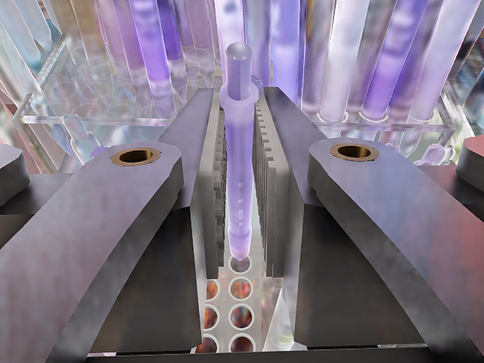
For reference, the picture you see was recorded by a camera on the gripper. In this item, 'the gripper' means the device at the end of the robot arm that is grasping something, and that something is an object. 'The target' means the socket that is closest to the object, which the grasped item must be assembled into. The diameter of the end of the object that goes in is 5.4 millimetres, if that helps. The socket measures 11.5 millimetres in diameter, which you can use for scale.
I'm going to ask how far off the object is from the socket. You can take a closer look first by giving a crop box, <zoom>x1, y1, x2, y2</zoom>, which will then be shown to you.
<zoom>200, 190, 300, 290</zoom>
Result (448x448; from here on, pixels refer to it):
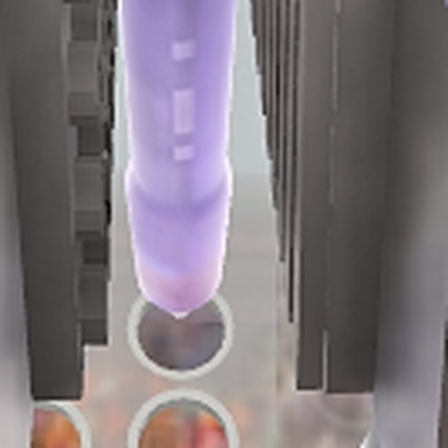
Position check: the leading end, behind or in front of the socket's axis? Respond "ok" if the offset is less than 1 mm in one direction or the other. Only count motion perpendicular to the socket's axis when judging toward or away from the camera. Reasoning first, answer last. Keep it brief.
Leading end at (179, 313), socket at (180, 327)
Gap along the axis ≈ 1.1 mm
Pushed straight in, it lands at (179, 316)
Its miss has a component of 11.3 px away from the viewer
Scale that way ≈ 7.31 px/mm
Offset = 11.3 / 7.31 = 1.5 mm
So: behind
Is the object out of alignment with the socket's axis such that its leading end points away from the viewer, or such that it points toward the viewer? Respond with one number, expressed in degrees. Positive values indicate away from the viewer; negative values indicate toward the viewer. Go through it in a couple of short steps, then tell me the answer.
Leading end at (179, 313)
50 mm back along its center line: (178, 155)
If it were straight, that would be at (180, 112)
The difference has a component of 41.4 px toward the viewer
At about 8.52 px/mm, that's 41.4 / 8.52 = 4.9 mm
Its top leans asin(4.9 / 50) = 6° that way, so its leading end points away from the viewer
So: +6
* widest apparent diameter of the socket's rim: 89 px
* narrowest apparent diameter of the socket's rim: 84 px
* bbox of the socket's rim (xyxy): [136, 286, 225, 370]
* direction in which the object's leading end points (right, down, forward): [0.00, 0.51, 0.86]
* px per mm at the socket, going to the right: 7.7
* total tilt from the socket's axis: 6 degrees
